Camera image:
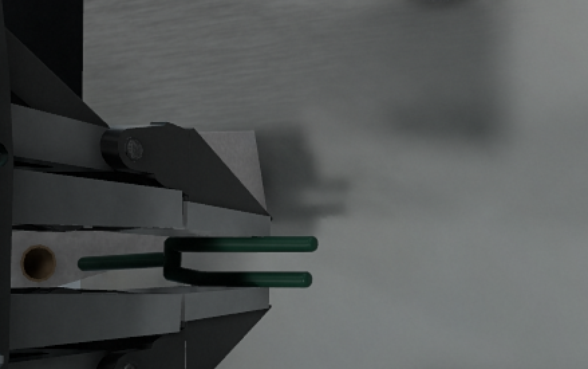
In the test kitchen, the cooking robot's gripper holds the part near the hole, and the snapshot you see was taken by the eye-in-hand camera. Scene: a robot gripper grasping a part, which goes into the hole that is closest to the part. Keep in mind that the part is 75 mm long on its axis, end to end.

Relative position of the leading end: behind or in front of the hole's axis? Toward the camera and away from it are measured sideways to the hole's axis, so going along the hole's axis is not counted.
behind
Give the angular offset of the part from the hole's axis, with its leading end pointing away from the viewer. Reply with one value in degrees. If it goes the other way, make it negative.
1.1
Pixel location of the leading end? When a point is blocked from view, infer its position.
(82, 264)
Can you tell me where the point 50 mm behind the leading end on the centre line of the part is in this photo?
(233, 262)
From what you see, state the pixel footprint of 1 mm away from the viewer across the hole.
3.4
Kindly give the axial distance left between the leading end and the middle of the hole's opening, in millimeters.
13.1 mm
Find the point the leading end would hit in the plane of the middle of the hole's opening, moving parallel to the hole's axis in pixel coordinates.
(44, 264)
